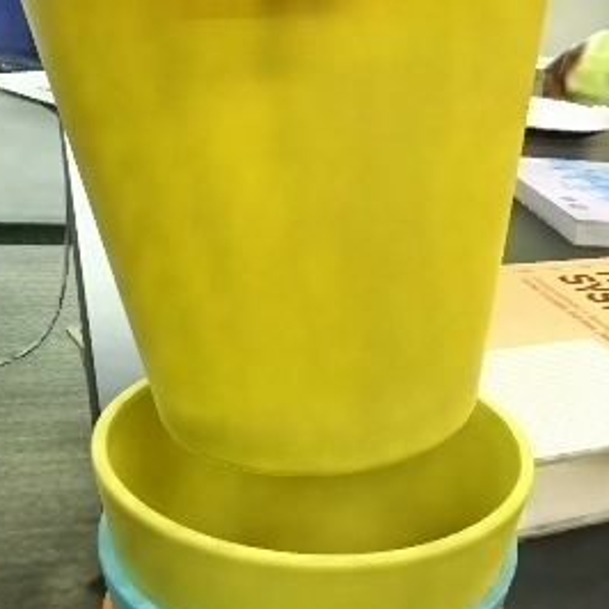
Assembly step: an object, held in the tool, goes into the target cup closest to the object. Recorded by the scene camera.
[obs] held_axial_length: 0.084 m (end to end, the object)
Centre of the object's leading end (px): (322, 400)
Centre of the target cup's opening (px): (322, 434)
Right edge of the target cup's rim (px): (520, 447)
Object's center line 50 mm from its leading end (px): (302, 113)
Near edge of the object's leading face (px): (316, 481)
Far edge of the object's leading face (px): (326, 339)
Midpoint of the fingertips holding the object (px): (298, 21)
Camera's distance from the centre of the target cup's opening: 17.9 cm
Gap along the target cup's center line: 6.7 mm
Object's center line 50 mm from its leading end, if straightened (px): (341, 115)
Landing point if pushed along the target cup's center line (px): (320, 433)
